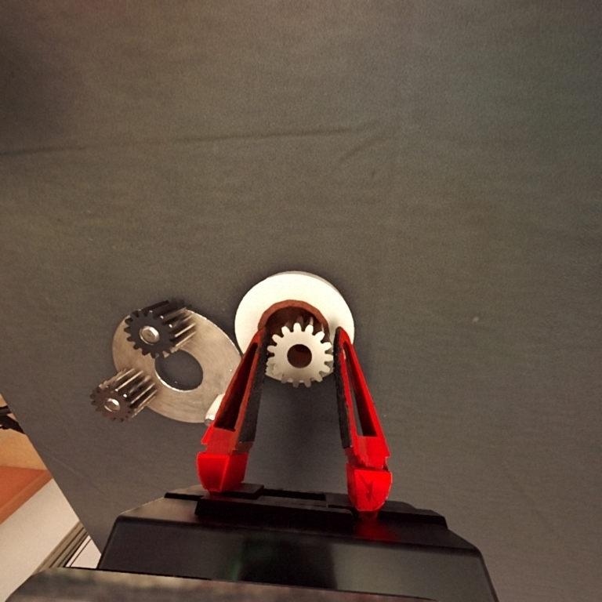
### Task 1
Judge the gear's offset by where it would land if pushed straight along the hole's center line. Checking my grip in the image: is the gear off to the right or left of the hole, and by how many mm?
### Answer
Right, 8.4 mm
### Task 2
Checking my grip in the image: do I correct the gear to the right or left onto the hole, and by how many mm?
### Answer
Left, 8.4 mm
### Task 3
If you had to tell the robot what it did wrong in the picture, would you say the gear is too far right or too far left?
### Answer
I'd say it's too far right.
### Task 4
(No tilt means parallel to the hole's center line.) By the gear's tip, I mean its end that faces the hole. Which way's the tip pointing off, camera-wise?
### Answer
Away from the camera.
